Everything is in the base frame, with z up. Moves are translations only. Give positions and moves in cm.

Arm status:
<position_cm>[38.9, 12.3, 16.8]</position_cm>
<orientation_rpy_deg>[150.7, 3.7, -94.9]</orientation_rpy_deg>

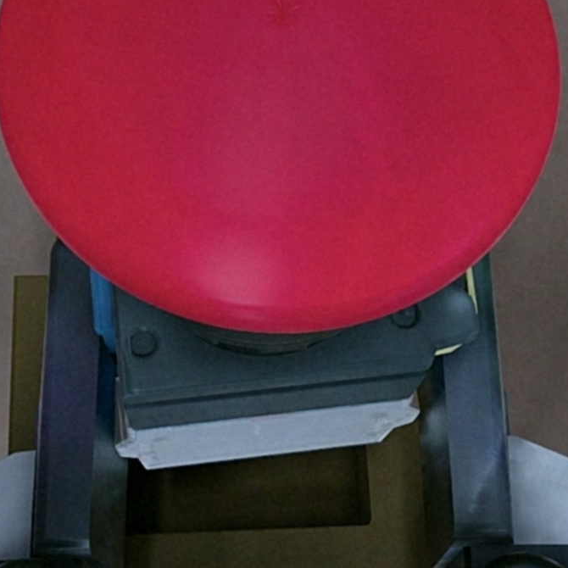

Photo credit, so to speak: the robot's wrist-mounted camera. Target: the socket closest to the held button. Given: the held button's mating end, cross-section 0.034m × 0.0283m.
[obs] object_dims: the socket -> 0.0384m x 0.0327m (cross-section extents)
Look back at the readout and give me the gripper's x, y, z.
[38.9, 12.3, 16.8]

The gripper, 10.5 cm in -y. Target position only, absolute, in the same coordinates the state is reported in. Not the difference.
[38.9, 1.8, 16.8]
